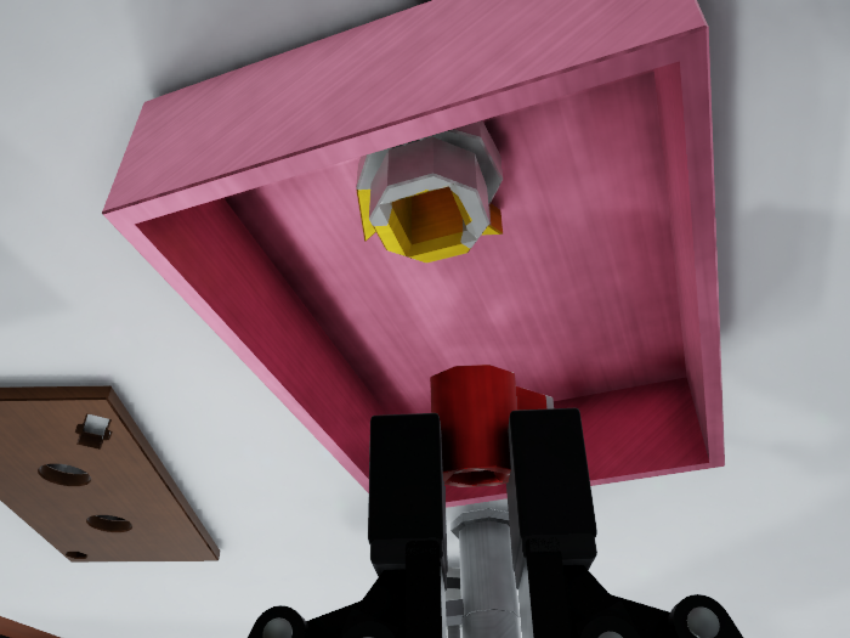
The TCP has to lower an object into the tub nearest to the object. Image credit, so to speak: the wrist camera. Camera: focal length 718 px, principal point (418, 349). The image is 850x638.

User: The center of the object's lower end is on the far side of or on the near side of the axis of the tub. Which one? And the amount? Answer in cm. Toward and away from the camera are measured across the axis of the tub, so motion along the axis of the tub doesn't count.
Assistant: 0.83 cm to the near side
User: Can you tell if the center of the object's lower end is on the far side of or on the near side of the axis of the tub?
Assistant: near side
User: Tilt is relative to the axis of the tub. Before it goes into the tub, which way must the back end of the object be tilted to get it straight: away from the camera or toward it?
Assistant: The back end must be tilted 13.7° toward the camera.
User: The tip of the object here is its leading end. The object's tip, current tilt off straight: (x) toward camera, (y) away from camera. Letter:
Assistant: x
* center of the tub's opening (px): (485, 369)
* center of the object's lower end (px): (494, 386)
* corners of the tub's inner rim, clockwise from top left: (131, 223), (682, 58), (710, 463), (395, 510)
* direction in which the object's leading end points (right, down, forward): [-0.02, -0.92, 0.39]
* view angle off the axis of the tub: 55.1 deg
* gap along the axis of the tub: 0.90 cm
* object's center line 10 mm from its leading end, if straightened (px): (499, 445)
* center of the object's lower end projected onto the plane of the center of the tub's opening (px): (491, 338)
